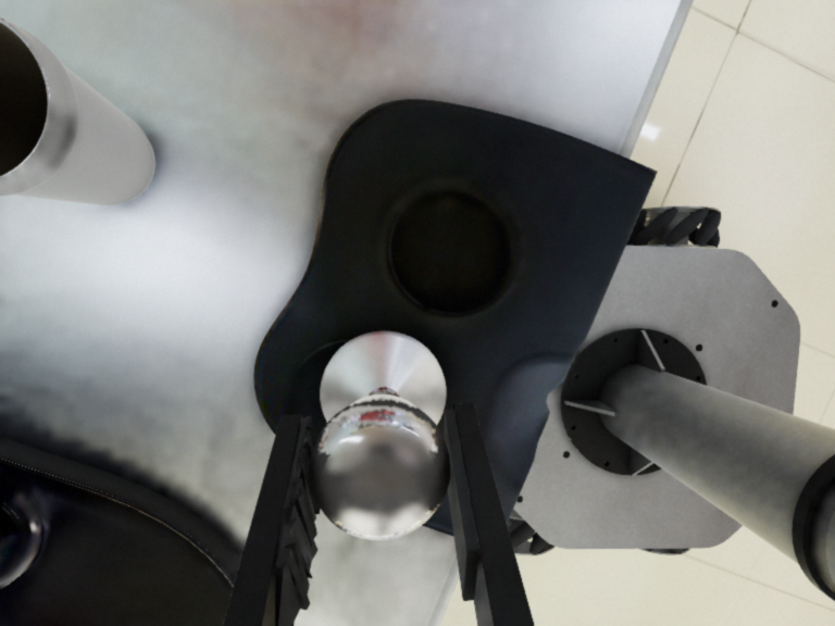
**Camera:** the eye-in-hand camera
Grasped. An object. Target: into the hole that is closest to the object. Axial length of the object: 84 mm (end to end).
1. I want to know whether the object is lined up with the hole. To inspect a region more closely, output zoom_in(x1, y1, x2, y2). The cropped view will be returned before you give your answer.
zoom_in(200, 210, 570, 580)
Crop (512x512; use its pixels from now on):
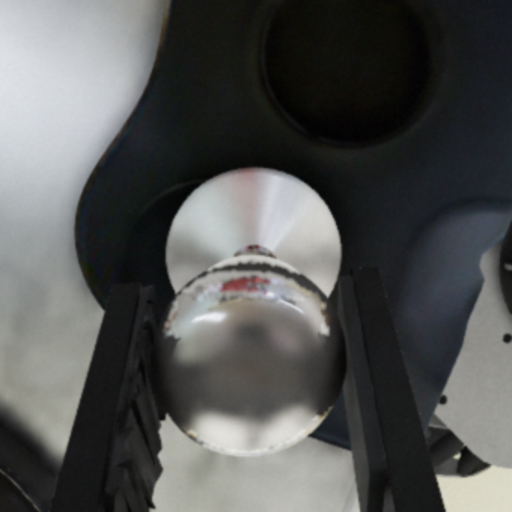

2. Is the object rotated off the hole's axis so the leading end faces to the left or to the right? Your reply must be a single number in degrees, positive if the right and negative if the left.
-1

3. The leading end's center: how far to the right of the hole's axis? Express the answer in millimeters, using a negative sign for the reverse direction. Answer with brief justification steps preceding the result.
Leading end at (254, 250), hole at (211, 271)
Gap along the axis ≈ 11.2 mm
Pushed straight in, it lands at (255, 243)
Its miss has a component of 37.5 px to the right
Scale that way ≈ 2.8 px/mm
Offset = 37.5 / 2.8 = 13.4 mm
Answer: 13.4

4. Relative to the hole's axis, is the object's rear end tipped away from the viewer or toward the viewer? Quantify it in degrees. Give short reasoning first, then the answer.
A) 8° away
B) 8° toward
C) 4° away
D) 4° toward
Leading end at (254, 250)
50 mm back along its center line: (251, 312)
If it were straight, that would be at (251, 299)
The difference has a component of 12.8 px away from the viewer
At about 3.77 px/mm, that's 12.8 / 3.77 = 3.4 mm
Its rear end leans asin(3.4 / 50) = 4° that way, so its leading end points toward the viewer
Answer: C

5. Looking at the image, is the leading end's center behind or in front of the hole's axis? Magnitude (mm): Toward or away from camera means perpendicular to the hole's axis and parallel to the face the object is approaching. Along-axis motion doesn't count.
In front, 12.9 mm

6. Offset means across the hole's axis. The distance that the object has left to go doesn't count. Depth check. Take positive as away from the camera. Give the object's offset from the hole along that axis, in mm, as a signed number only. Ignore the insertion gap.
-12.9
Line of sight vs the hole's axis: 17°
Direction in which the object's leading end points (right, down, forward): [-0.06, -0.15, 0.99]
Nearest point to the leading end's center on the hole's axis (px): (208, 280)
